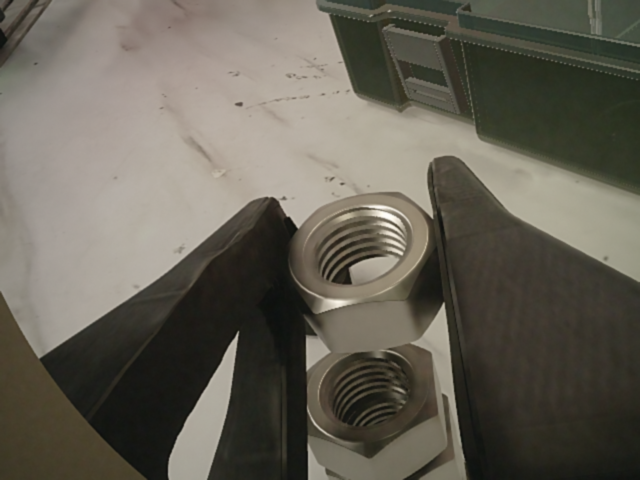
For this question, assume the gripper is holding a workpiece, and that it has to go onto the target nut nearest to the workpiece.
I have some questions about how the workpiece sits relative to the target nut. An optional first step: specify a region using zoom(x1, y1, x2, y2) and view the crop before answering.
zoom(200, 150, 530, 480)
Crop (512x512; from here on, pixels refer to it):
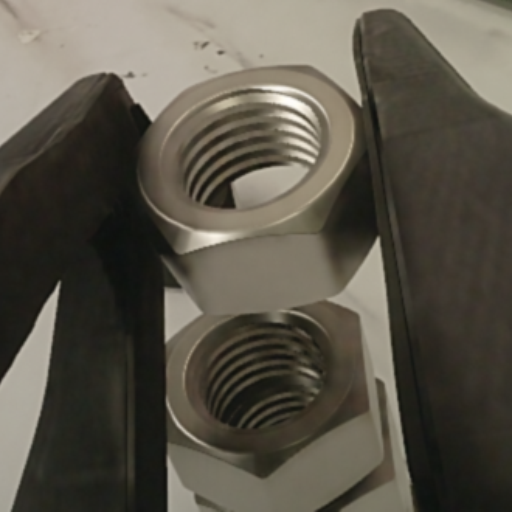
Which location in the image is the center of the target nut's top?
(256, 365)
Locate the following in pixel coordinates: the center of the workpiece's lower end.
(271, 223)
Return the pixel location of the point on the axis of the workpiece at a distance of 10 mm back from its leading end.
(248, 159)
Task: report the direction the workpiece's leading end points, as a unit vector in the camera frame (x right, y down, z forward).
[0.28, 0.69, 0.67]
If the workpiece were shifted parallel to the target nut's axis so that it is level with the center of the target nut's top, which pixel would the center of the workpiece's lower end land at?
(304, 323)
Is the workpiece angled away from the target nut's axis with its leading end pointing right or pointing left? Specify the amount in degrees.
Right, 1°
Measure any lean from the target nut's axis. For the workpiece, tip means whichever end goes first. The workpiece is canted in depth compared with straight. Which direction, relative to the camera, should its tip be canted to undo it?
Toward the camera
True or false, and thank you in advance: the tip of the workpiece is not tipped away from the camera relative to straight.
False
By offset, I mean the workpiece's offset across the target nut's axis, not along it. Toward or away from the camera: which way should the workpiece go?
Toward the camera
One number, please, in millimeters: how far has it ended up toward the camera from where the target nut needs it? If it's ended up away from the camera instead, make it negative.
-3.5 mm
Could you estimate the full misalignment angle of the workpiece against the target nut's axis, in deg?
5°
